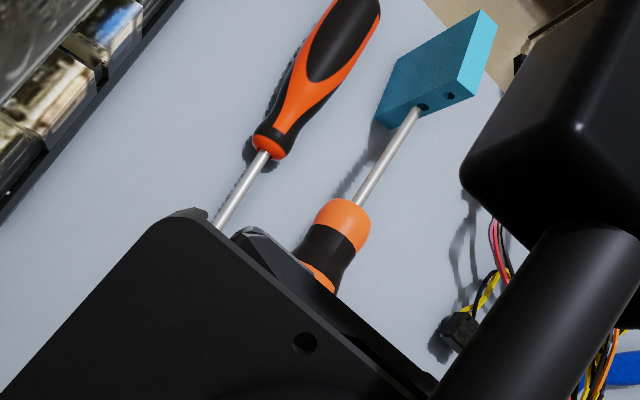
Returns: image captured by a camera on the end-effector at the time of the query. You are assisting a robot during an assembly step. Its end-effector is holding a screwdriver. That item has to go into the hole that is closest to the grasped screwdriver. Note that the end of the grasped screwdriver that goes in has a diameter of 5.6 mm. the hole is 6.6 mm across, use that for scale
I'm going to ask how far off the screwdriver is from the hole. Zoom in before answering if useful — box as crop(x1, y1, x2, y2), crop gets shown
crop(360, 70, 460, 170)
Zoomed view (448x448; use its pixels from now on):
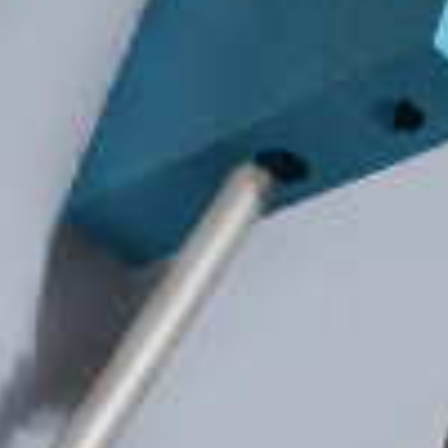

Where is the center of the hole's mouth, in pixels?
(281, 166)

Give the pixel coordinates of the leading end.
(253, 182)

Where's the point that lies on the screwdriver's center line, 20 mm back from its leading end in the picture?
(185, 288)

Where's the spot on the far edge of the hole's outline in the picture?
(276, 181)

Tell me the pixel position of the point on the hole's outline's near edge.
(287, 150)

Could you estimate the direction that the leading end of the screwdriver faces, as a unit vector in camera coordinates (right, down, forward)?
[0.49, -0.70, 0.52]

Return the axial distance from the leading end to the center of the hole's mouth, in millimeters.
5

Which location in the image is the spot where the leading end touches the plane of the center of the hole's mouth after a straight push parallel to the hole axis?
(266, 146)

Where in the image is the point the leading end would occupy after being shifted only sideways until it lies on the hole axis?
(268, 201)

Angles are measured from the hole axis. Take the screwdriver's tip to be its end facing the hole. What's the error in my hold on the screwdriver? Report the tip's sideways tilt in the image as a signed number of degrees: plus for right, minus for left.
8.6°

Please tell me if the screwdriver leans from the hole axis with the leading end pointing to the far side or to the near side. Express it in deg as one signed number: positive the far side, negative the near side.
13.6

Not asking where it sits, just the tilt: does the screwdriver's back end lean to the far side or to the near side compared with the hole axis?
near side

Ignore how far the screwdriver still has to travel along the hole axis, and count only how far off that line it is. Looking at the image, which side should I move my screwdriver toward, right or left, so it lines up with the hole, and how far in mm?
Right, 3 mm

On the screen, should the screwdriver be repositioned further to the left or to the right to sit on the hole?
It should be repositioned further to the right.
